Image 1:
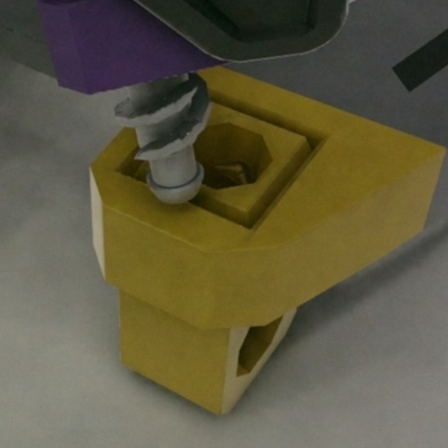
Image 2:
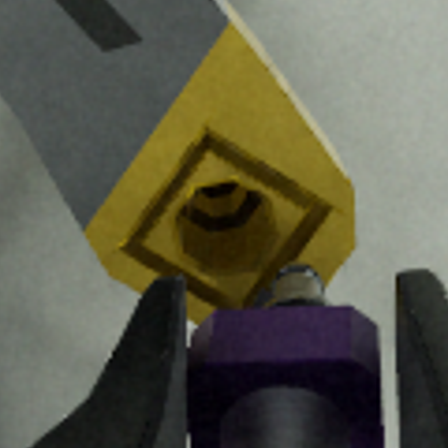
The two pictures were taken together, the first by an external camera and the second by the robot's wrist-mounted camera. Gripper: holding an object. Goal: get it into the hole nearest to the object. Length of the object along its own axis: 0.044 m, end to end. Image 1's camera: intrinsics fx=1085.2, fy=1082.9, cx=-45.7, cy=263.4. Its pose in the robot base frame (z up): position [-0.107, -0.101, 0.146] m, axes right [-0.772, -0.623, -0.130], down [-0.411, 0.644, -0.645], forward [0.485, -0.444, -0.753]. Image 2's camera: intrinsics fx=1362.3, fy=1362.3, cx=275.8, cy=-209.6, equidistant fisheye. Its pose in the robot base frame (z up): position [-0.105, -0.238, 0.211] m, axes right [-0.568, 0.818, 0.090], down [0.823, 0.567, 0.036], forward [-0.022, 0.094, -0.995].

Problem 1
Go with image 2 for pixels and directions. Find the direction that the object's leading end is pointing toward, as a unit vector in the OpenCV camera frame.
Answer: [0.05, -0.19, 0.98]
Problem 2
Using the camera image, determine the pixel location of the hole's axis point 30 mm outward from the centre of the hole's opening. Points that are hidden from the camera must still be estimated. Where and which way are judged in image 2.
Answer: x=239, y=323
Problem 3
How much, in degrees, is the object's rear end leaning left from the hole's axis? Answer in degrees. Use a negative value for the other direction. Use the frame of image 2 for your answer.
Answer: +10
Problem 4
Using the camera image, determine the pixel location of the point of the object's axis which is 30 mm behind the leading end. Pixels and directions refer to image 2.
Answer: x=287, y=415
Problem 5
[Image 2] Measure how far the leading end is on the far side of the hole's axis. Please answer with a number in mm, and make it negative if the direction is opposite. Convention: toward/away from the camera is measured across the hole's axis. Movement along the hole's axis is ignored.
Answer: +8
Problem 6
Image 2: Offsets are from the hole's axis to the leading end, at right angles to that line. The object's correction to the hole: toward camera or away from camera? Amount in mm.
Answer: Toward camera, 8 mm.
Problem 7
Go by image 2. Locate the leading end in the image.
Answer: x=297, y=277
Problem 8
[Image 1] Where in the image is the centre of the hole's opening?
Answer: x=222, y=150
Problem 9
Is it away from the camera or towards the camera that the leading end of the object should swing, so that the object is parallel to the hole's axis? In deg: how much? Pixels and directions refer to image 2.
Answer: Away, 7°
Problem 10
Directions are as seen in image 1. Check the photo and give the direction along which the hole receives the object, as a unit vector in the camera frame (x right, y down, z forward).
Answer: [0.13, 0.65, 0.75]
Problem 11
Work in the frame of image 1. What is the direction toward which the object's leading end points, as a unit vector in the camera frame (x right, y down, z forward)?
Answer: [0.27, 0.73, 0.62]
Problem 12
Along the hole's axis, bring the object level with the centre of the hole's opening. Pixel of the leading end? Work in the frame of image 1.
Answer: x=177, y=204
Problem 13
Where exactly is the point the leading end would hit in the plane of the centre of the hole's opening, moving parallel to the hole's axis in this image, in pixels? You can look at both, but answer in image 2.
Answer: x=295, y=271
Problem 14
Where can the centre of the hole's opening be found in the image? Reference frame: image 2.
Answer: x=224, y=228
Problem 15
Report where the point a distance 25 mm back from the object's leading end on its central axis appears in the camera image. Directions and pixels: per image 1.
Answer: x=145, y=17
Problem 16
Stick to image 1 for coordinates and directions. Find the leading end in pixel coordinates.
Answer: x=178, y=192
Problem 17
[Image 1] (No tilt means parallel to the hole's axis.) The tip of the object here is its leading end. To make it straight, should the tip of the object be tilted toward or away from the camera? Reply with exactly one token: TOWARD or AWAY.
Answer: AWAY
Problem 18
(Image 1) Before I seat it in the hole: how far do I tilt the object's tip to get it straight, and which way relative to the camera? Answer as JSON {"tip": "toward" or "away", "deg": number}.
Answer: {"tip": "away", "deg": 7}
